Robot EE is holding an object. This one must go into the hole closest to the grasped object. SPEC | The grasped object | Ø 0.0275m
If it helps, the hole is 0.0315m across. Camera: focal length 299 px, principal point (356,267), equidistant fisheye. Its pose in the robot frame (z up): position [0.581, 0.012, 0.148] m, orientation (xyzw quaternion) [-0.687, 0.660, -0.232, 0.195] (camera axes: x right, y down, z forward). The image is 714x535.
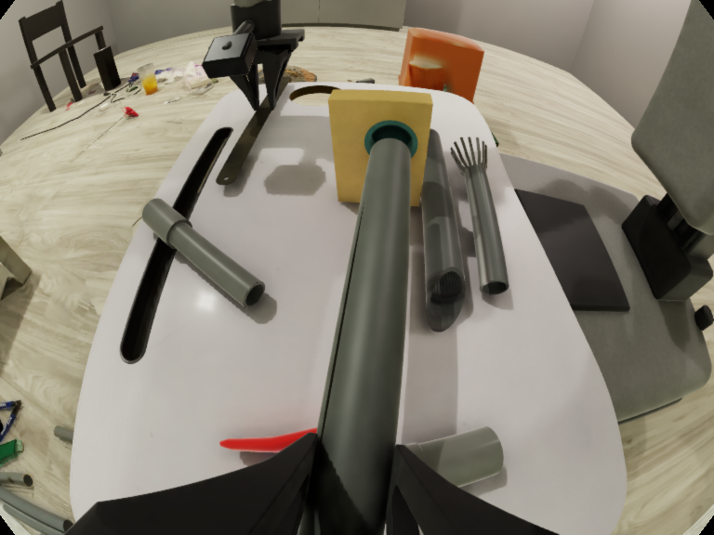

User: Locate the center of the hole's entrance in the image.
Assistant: (391,143)

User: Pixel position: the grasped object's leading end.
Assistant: (390,155)

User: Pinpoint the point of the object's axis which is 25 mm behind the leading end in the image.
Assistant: (388,176)

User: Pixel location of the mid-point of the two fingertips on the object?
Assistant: (353,453)

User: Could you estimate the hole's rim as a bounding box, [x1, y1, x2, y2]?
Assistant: [369, 124, 412, 161]

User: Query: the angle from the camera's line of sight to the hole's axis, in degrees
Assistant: 31

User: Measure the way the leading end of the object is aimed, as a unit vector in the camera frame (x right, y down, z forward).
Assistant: [0.13, -0.79, 0.59]

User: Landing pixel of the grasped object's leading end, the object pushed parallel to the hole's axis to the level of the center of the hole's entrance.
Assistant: (391,141)

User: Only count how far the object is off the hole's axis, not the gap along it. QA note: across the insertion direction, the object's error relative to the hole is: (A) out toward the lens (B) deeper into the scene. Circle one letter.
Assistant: A

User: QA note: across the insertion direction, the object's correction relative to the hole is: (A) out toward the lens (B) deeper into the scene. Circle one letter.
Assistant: B

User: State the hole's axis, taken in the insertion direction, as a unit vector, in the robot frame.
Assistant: [1.00, -0.10, 0.00]

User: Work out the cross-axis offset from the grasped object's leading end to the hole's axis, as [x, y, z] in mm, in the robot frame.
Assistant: [0.0, -0.1, -1.6]

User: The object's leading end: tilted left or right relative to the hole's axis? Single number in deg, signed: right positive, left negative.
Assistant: 1

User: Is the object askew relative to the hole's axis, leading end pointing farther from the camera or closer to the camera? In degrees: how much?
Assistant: 1° farther

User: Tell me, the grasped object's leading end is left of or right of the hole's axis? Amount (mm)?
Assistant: 0 mm

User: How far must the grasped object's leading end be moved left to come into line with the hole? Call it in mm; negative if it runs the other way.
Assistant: 0

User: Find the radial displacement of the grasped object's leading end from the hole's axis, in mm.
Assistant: 2
